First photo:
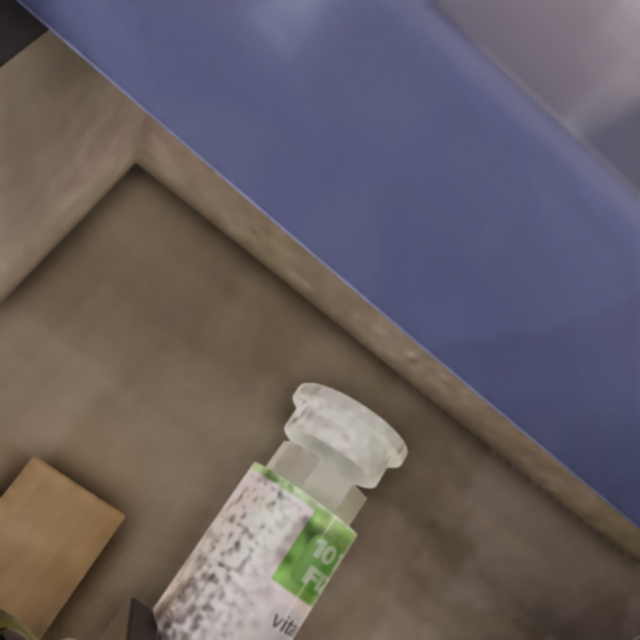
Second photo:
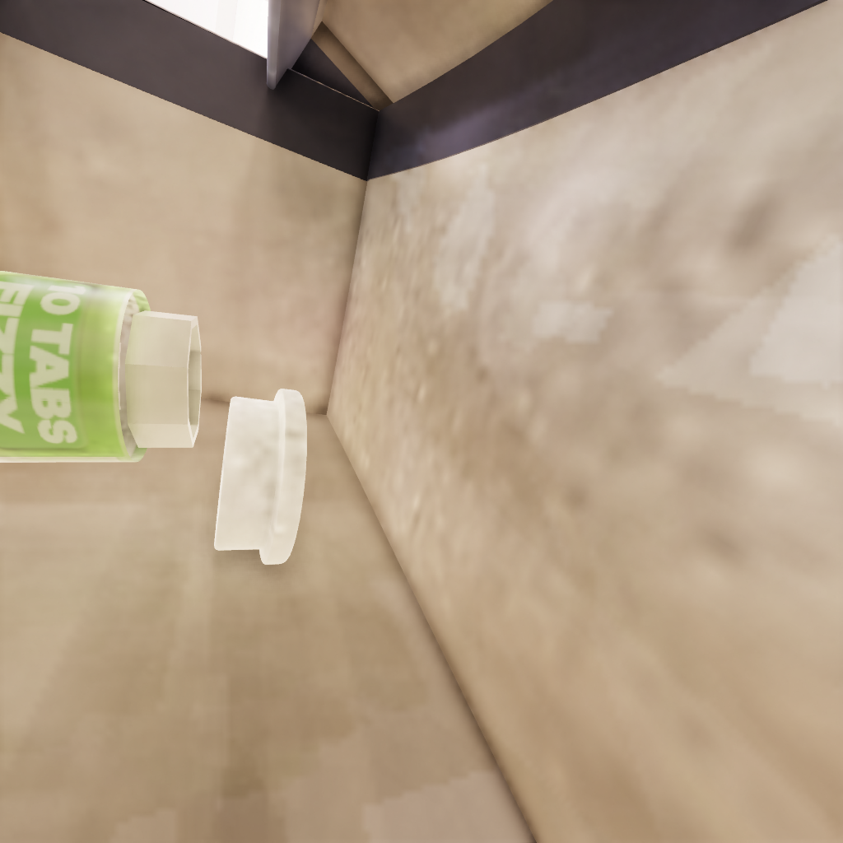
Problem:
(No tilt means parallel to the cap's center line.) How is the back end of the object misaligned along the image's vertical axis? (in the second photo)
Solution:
Tilted down
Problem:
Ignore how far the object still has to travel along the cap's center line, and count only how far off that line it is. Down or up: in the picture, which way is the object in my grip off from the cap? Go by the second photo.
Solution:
up
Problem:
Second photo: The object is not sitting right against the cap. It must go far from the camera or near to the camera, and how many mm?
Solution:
Far from the camera, by 2 mm.
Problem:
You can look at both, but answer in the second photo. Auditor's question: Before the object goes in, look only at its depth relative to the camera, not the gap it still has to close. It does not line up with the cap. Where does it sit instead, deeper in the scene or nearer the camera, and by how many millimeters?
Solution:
Nearer the camera, 2 mm
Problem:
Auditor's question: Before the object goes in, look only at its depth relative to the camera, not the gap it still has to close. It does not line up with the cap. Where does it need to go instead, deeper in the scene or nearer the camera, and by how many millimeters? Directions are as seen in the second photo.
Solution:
Deeper in the scene, 2 mm
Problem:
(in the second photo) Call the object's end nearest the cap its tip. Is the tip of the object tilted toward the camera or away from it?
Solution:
toward
